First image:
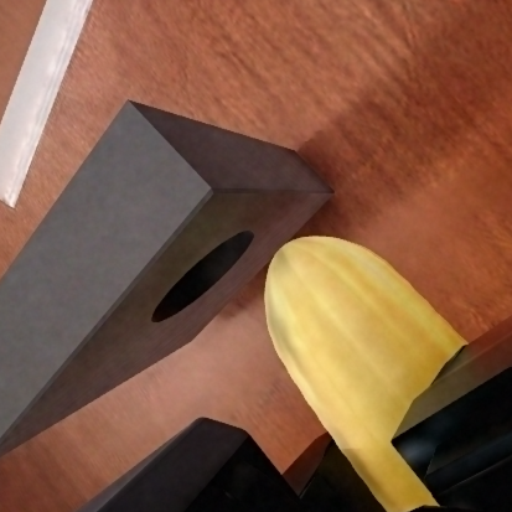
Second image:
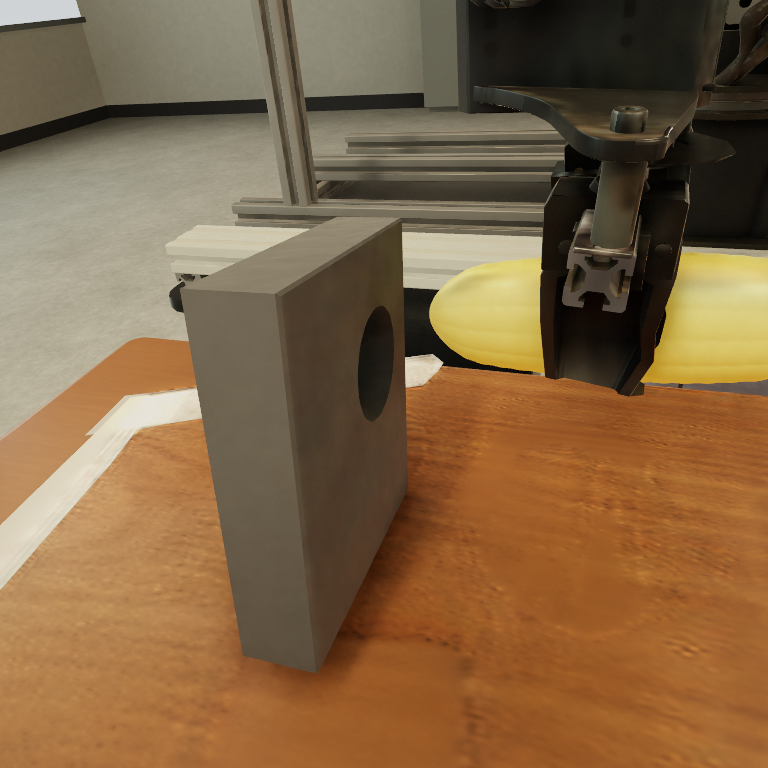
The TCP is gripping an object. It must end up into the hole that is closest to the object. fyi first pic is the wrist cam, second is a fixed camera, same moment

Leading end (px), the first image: (282, 247)
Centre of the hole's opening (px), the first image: (205, 276)
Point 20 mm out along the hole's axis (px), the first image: (266, 343)
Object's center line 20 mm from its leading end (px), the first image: (351, 328)
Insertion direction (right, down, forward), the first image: [-0.68, -0.72, 0.11]
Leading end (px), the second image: (430, 312)
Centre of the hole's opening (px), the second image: (377, 363)
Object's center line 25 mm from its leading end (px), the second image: (523, 314)
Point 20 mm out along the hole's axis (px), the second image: (454, 370)
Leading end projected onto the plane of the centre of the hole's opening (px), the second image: (398, 310)
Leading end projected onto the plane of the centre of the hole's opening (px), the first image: (250, 213)

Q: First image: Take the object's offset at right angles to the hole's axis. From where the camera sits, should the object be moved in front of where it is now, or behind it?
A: behind

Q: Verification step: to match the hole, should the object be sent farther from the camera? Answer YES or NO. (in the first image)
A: YES

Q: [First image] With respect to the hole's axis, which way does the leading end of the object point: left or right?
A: Right

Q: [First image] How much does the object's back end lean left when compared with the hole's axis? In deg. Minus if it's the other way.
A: 3

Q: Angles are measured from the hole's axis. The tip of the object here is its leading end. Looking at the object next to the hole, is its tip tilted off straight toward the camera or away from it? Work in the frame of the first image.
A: Its tip is tilted off away from the camera.

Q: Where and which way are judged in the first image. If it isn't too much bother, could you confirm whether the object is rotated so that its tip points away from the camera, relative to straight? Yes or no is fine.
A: Yes

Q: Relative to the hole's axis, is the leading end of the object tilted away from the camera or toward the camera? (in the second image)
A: Away

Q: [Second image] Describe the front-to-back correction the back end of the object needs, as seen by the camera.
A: Leaning away from the camera
